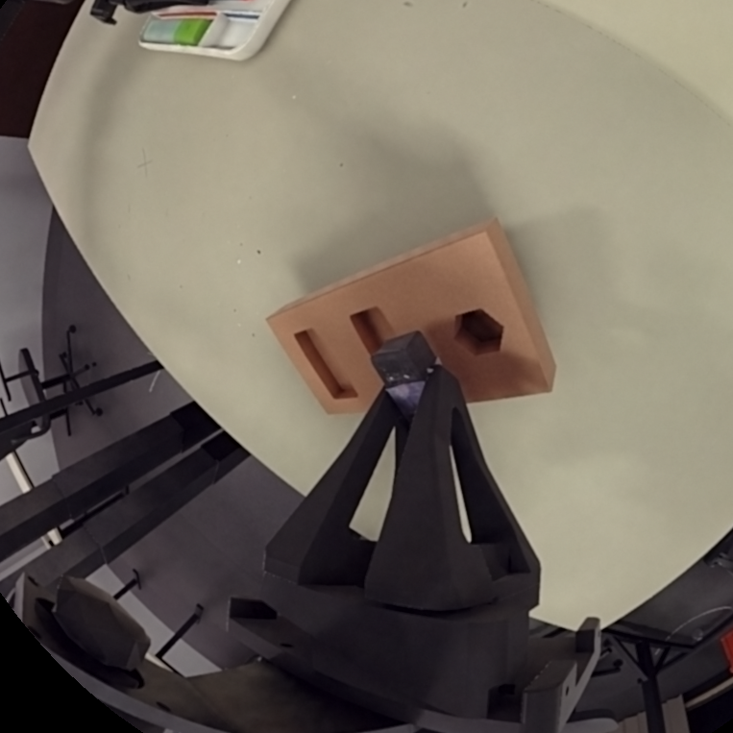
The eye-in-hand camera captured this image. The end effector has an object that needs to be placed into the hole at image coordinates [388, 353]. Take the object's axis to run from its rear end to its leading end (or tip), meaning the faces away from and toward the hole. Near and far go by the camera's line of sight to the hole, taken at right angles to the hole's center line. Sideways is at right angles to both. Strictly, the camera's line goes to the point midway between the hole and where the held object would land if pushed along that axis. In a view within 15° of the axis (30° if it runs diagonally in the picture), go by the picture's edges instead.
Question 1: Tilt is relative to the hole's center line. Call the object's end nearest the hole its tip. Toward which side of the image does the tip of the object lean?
Left

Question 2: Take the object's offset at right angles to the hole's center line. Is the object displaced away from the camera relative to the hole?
No

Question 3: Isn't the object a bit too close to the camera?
Yes

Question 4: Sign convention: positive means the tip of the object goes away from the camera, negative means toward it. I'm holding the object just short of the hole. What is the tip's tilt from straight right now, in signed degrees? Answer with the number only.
4

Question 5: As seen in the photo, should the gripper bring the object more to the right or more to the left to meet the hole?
It should bring it more to the left.

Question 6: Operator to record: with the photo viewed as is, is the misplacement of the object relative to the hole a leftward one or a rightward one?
Rightward

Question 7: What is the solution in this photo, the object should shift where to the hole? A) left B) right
A
